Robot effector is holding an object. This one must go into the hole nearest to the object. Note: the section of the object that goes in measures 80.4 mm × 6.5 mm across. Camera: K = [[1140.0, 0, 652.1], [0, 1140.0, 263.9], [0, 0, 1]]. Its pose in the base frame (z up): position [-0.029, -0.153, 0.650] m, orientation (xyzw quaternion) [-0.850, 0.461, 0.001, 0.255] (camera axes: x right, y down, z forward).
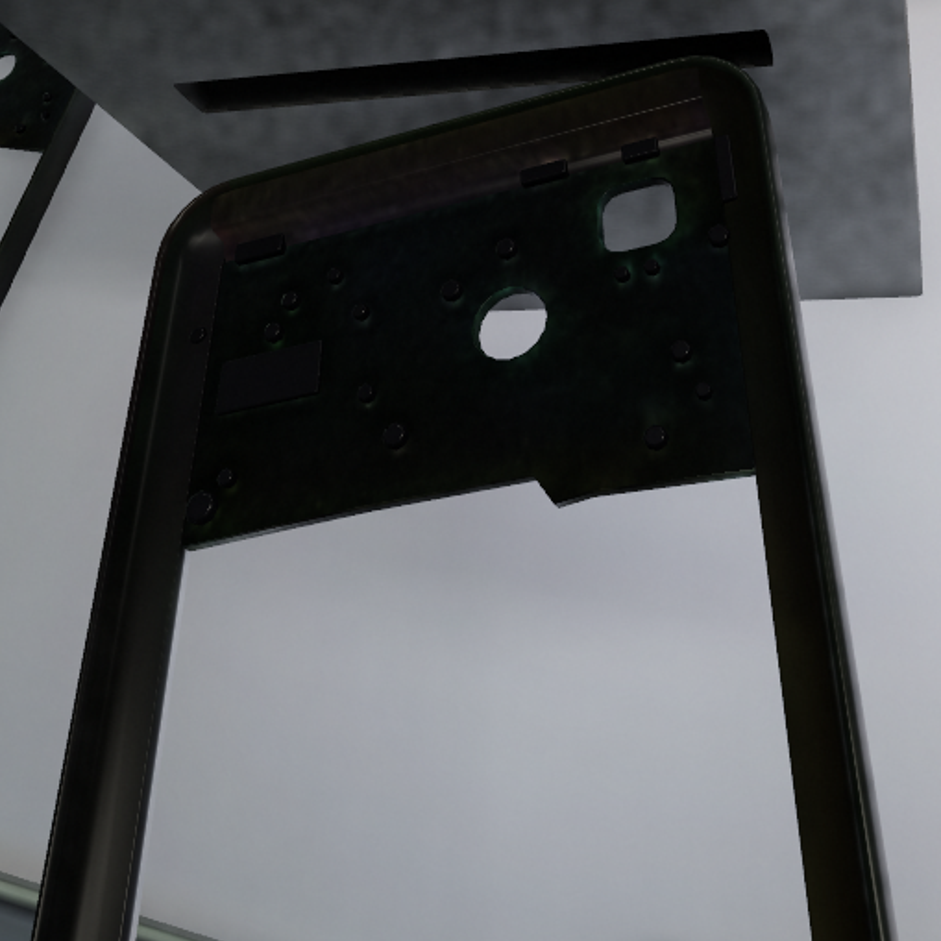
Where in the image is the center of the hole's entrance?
(459, 75)
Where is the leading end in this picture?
(450, 134)
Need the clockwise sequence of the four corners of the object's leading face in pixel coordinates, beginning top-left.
(195, 186), (711, 44), (726, 78), (226, 211)
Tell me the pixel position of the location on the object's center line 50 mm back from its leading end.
(440, 518)
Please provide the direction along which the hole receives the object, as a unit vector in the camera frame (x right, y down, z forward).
[0.07, -0.90, 0.43]
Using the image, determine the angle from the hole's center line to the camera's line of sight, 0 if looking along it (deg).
56°
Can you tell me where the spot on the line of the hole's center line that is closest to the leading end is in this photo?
(449, 134)
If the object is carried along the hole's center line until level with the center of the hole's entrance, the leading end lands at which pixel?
(460, 75)
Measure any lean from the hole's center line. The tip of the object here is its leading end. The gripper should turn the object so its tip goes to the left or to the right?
So the tip goes to the right.
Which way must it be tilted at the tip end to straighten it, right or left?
right
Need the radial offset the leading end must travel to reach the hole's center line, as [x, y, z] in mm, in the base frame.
[-0.1, 0.1, 0.0]
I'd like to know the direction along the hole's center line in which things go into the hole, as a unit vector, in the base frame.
[0.84, 0.53, 0.00]
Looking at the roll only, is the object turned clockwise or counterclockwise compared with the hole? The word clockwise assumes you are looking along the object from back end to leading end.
counterclockwise
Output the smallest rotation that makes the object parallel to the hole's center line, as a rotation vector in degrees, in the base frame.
[2, -3, -9]
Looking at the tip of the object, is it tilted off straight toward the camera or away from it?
Away
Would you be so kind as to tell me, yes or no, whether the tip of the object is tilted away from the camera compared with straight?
Yes
